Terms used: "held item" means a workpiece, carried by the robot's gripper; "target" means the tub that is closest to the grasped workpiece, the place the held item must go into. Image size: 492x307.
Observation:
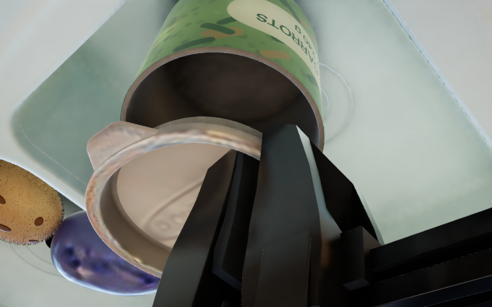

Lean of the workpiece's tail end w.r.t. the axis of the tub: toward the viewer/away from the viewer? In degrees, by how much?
away, 4°
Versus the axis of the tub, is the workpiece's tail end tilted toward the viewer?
no
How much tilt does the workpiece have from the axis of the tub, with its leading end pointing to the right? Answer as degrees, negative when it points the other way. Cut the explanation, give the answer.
1
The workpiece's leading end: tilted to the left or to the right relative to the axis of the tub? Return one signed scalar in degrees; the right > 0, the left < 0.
1
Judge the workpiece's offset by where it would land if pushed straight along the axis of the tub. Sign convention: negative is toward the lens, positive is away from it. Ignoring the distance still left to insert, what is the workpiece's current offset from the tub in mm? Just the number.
5.6
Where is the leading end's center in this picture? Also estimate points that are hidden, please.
[208, 196]
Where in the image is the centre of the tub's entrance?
[221, 140]
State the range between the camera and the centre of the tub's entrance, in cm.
14.4 cm
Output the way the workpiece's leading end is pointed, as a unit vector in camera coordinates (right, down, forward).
[0.11, -0.66, 0.74]
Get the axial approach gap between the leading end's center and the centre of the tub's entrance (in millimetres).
19.0 mm
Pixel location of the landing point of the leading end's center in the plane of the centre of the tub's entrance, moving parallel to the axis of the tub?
[217, 154]
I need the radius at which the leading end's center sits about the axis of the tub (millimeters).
5.6 mm
